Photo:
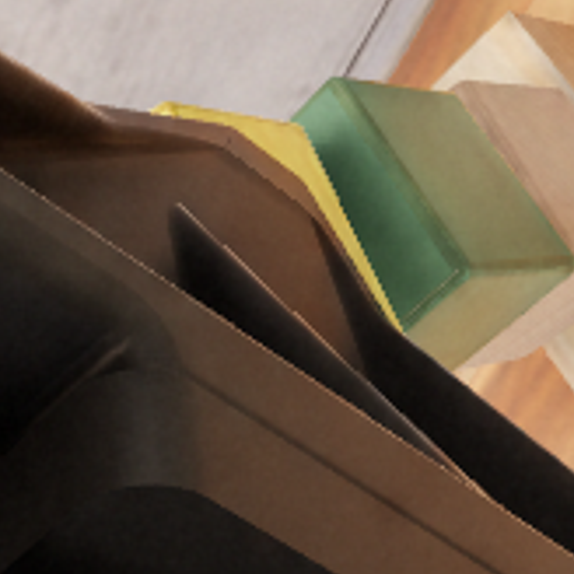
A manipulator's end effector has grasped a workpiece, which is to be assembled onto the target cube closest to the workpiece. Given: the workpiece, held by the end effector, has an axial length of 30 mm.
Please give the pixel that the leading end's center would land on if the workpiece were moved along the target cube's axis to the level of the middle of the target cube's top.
[306, 288]
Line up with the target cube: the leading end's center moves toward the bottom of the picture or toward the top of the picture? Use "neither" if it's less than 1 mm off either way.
up
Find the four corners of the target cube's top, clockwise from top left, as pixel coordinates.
[331, 68], [471, 274], [304, 417], [189, 215]
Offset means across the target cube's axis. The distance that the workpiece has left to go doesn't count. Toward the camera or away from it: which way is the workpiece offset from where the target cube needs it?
Away
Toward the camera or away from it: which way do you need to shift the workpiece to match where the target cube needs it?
Toward
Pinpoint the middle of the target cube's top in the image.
[318, 242]
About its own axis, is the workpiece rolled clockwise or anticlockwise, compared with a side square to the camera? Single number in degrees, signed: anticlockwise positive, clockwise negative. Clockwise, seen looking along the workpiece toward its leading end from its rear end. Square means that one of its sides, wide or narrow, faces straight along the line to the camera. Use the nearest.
22
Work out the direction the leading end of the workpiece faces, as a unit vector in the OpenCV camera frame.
[0.48, 0.12, 0.87]
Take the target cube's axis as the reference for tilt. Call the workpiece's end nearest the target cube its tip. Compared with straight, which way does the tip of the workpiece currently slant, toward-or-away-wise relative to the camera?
Away from the camera
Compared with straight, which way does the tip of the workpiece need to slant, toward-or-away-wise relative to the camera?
Toward the camera
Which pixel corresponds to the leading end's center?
[254, 292]
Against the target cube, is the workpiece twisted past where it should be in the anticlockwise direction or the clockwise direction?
clockwise
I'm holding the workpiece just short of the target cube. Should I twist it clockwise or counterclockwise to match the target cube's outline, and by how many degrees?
Counterclockwise, 9 degrees.
